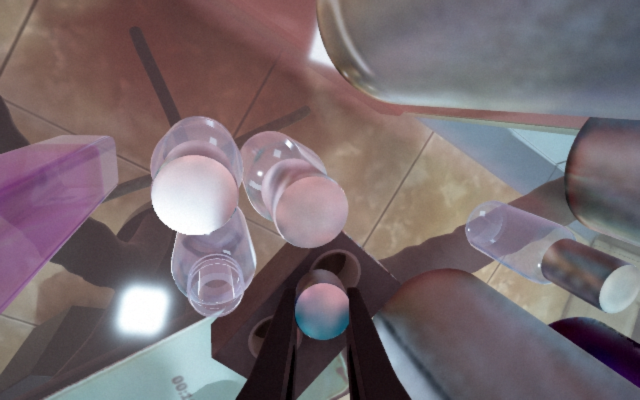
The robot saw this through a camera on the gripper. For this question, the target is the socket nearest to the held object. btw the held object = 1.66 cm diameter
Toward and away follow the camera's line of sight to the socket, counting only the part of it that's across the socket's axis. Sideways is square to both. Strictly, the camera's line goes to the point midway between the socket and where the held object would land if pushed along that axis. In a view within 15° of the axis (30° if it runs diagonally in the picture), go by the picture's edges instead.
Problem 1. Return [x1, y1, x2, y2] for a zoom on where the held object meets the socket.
[250, 200, 410, 360]
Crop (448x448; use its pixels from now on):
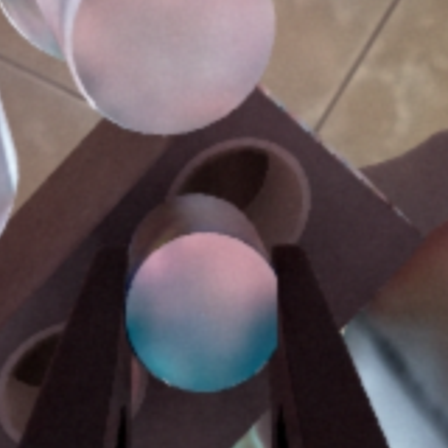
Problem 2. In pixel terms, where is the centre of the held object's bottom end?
(195, 262)
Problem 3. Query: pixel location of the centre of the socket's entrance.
(237, 210)
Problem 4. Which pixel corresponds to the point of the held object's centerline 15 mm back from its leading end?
(201, 294)
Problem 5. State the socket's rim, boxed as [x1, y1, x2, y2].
[171, 146, 302, 272]
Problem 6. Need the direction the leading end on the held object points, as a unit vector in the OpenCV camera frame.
[-0.05, 0.00, 1.00]
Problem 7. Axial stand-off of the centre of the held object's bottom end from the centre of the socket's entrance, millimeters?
4.3 mm
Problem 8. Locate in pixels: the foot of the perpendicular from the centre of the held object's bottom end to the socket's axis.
(248, 225)
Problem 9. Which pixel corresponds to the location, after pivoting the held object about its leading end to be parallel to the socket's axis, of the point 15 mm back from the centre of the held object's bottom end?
(232, 328)
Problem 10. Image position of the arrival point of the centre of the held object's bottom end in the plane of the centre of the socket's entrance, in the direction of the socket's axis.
(186, 245)
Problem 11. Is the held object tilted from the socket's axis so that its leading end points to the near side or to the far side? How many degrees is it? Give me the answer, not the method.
20° to the far side
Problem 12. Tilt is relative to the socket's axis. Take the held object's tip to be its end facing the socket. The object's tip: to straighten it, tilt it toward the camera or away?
Toward, by 20°.
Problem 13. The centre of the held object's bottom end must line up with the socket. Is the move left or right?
Right
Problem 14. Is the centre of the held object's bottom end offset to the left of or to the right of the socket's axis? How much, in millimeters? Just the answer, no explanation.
7.8 mm left
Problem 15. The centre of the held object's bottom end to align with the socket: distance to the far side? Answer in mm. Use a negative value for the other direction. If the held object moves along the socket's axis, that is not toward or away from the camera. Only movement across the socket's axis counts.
-0.2
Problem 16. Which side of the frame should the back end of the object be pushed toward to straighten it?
Right
